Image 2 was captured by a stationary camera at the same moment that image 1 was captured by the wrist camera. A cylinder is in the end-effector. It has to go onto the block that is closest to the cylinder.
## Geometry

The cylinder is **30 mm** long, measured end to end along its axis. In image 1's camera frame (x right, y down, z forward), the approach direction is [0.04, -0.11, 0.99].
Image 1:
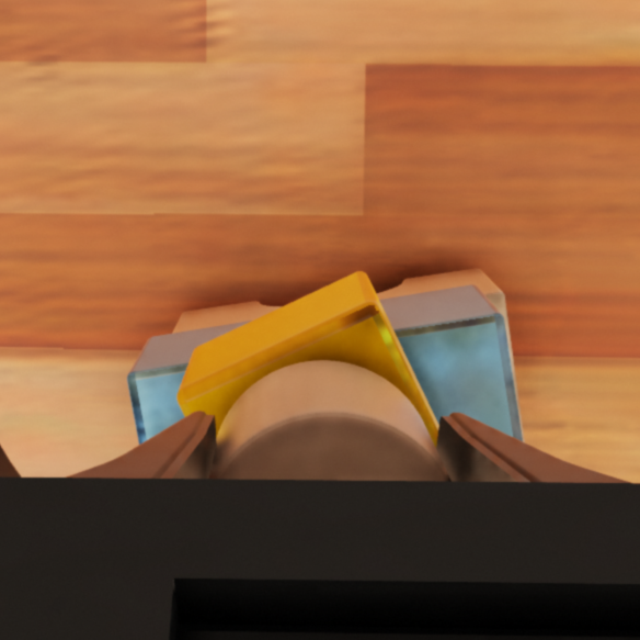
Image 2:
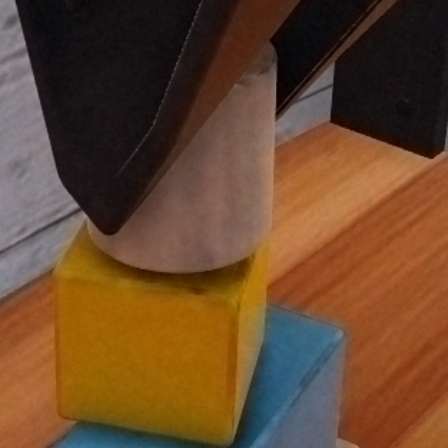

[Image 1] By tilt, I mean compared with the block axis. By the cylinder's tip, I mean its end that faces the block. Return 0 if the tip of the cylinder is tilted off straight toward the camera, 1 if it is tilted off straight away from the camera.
1
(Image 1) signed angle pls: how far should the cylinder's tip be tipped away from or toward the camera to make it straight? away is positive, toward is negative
-2.1°
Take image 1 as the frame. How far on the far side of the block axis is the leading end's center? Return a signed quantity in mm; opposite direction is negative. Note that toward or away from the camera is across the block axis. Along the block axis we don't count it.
2
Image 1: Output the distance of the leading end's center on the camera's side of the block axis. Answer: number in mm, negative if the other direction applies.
-2
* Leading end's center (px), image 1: x=322, y=468
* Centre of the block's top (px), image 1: x=320, y=446
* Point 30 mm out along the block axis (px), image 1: x=326, y=527
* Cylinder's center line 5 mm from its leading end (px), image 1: x=323, y=479
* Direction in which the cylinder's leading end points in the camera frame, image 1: [0.04, -0.07, 1.00]
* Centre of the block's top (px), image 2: x=167, y=232
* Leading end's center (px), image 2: x=179, y=226
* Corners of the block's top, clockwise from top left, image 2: x=105, y=176, x=272, y=199, x=238, y=299, x=50, y=270
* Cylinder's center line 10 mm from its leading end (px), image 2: x=178, y=170
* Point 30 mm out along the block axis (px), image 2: x=170, y=62
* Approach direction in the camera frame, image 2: [-0.02, 0.90, 0.44]
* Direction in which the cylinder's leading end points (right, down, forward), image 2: [0.01, 0.91, 0.42]
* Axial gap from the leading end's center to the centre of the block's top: 2 mm
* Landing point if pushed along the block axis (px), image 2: x=179, y=237
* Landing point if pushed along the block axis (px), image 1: x=322, y=463
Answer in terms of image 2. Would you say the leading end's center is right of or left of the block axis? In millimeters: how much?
Right, 2 mm
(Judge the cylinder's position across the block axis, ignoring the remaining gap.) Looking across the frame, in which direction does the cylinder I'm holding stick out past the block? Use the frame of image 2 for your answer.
To the right.
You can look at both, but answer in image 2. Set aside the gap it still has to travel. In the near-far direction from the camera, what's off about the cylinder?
It's too near the camera.
